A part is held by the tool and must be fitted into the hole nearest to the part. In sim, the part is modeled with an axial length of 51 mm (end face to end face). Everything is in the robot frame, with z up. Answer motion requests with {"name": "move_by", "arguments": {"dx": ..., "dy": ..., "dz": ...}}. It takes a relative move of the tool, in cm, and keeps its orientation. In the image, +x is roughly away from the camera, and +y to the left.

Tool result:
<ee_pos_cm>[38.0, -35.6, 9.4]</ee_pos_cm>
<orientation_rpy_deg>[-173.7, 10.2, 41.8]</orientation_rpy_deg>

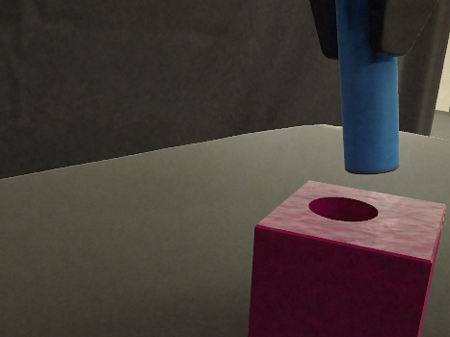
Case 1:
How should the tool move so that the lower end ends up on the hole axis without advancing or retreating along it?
{"name": "move_by", "arguments": {"dx": -0.6, "dy": 0.7, "dz": 0.0}}

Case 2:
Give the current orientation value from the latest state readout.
[-173.7, 10.2, 41.8]
